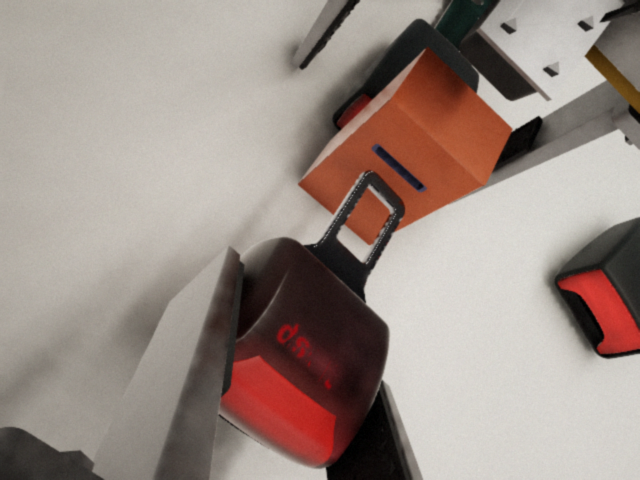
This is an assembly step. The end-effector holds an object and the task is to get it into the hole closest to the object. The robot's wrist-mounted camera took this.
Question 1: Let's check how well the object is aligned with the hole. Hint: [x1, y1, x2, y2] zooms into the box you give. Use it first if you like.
[150, 20, 500, 370]
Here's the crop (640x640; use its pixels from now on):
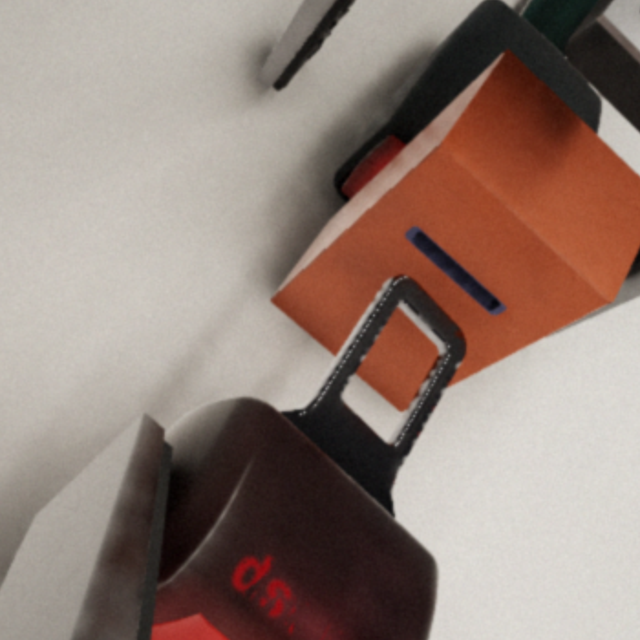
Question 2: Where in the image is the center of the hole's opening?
(455, 271)
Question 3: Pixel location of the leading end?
(434, 305)
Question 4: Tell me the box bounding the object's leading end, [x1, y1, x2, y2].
[396, 268, 471, 340]
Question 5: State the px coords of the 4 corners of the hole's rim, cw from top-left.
(408, 239), (420, 230), (502, 304), (489, 312)
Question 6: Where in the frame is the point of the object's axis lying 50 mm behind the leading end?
(297, 528)
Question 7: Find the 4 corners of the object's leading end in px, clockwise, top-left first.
(396, 272), (406, 268), (471, 337), (460, 340)
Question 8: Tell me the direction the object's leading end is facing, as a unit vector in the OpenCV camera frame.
[0.49, -0.75, 0.45]
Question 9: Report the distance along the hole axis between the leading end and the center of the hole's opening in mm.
13 mm
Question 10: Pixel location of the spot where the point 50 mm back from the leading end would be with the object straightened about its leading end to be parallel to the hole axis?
(299, 521)
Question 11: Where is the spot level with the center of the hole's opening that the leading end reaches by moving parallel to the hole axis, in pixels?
(462, 260)
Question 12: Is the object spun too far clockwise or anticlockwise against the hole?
clockwise
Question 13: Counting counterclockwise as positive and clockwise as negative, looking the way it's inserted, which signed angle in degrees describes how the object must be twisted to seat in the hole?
9°
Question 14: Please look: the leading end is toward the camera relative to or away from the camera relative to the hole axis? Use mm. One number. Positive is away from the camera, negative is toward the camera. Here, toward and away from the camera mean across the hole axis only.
-4
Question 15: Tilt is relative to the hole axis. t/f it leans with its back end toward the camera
false
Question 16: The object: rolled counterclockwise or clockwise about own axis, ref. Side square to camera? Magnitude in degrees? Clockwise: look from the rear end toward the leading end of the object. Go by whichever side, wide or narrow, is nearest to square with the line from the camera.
Clockwise, 26°
